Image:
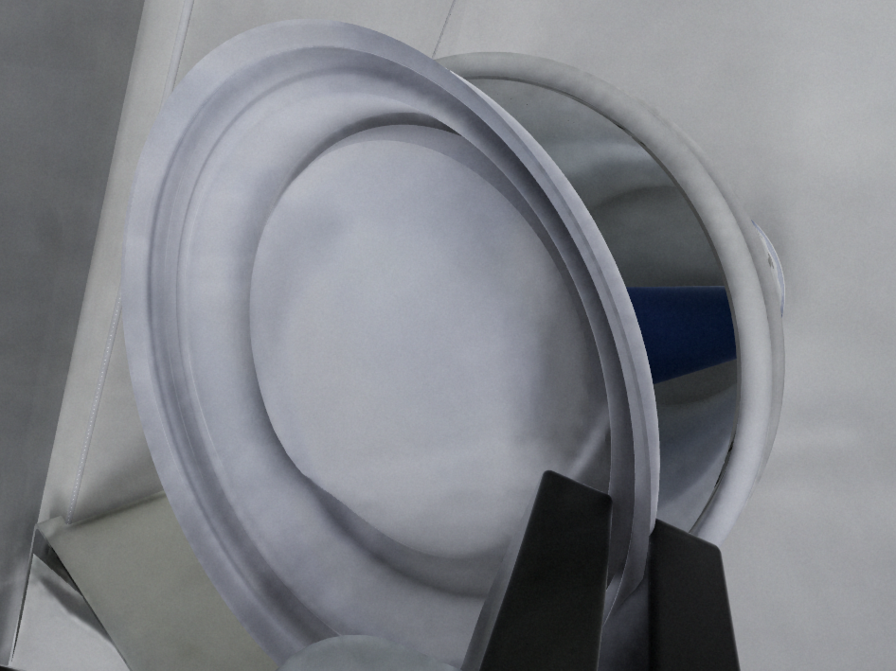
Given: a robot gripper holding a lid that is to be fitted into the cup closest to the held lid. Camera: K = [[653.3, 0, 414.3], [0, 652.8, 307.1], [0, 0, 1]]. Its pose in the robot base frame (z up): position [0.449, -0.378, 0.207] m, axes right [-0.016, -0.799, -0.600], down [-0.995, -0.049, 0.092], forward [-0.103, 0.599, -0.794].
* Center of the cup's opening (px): [449, 351]
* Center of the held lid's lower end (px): [401, 364]
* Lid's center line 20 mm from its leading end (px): [299, 403]
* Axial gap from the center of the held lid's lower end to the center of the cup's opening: 7.2 mm
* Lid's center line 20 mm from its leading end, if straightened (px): [305, 389]
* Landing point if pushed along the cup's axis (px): [429, 356]
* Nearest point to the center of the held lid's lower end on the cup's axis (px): [422, 358]
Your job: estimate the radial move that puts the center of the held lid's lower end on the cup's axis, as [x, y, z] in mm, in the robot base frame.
[1.3, -3.9, 0.0]
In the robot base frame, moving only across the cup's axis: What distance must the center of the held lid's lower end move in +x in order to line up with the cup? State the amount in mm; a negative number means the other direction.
1.3
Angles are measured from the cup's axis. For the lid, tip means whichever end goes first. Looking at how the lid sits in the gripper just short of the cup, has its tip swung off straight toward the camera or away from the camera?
Its tip has swung 5° toward the camera.
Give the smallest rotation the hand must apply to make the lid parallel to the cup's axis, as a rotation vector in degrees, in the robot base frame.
[4, 6, 0]
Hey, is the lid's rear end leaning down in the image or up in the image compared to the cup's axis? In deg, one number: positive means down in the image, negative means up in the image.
5
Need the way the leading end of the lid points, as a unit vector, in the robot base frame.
[0.10, -0.06, -0.99]
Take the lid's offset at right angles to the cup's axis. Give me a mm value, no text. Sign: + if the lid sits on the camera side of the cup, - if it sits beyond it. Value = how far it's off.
-4.1
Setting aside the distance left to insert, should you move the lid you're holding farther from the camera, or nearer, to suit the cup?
Nearer
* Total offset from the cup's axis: 4.1 mm
